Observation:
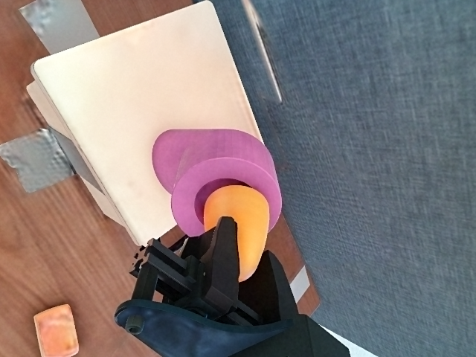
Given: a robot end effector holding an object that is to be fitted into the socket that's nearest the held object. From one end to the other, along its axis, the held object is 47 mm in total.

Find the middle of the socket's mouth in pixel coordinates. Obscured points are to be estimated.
(226, 207)

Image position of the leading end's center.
(236, 210)

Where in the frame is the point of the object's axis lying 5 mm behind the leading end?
(236, 216)

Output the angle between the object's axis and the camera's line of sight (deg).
41°

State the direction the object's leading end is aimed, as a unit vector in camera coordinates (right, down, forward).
[0.00, -0.58, 0.81]

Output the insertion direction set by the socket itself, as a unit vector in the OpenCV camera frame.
[-0.02, -0.51, 0.86]

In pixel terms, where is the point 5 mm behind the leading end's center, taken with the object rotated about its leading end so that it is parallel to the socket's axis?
(236, 215)

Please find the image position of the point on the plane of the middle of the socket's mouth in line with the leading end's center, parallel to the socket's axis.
(236, 206)

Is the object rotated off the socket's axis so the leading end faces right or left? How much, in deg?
right, 1°

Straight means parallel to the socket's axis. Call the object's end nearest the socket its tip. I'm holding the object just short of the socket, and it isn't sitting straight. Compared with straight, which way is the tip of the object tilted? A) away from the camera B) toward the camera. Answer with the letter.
B

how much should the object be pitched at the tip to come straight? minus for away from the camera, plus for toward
-5°
